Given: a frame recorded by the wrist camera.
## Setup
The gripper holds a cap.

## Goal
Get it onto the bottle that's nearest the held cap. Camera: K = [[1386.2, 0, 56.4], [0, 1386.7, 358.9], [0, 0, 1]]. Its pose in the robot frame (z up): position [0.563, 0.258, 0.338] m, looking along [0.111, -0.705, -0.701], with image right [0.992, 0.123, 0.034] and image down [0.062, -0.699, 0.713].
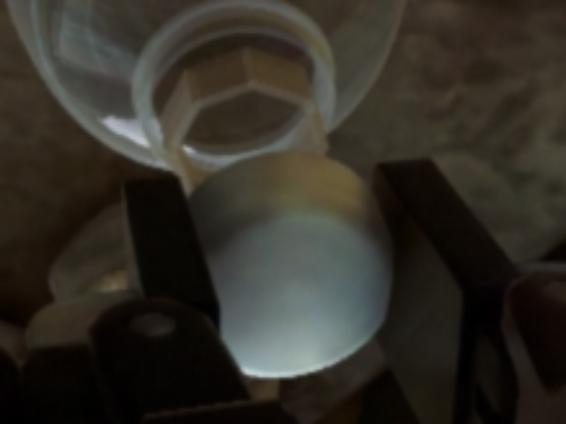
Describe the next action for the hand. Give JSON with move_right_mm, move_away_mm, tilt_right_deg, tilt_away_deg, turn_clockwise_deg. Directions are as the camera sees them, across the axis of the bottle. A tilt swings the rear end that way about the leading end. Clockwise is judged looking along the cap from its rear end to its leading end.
{"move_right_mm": -0.8, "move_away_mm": -1.6, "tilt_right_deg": -3, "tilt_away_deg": 7, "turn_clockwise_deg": 0}
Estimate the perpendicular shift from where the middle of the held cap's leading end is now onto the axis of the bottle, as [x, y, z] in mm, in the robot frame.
[-1.3, 1.2, 0.0]
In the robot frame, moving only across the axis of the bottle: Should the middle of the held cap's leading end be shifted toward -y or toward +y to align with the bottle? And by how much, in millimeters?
+y, 1 mm
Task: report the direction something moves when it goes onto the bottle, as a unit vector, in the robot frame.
[0.00, 0.00, -1.00]
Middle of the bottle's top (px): (247, 150)
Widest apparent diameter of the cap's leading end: 221 px
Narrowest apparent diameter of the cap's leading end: 178 px
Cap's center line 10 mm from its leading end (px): (288, 292)
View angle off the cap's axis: 35.1 deg
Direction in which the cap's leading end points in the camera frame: [-0.05, -0.61, 0.79]
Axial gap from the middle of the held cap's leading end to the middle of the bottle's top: 18 mm
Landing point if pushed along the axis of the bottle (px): (255, 158)
